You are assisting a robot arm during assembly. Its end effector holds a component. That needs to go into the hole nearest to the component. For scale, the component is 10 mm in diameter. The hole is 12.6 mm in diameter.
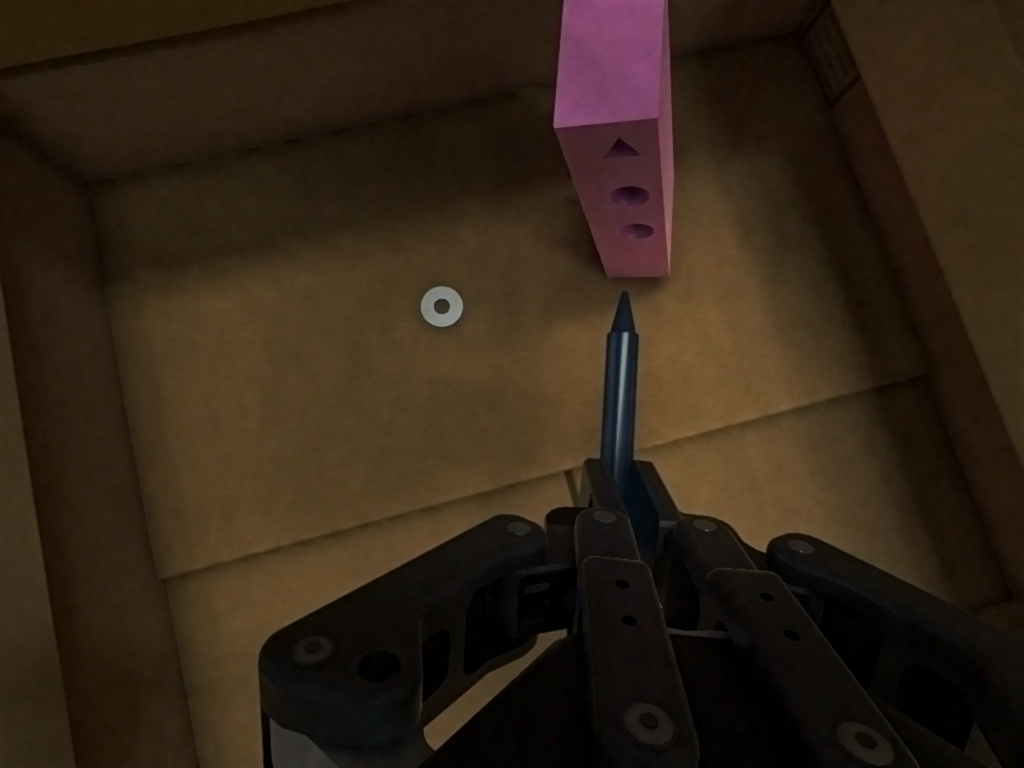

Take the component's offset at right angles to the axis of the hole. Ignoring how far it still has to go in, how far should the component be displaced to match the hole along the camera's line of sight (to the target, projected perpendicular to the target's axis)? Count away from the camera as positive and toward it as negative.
-4.4 mm
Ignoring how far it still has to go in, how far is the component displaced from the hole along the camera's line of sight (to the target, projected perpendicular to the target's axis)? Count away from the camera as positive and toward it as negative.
+4.4 mm
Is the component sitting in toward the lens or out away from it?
out
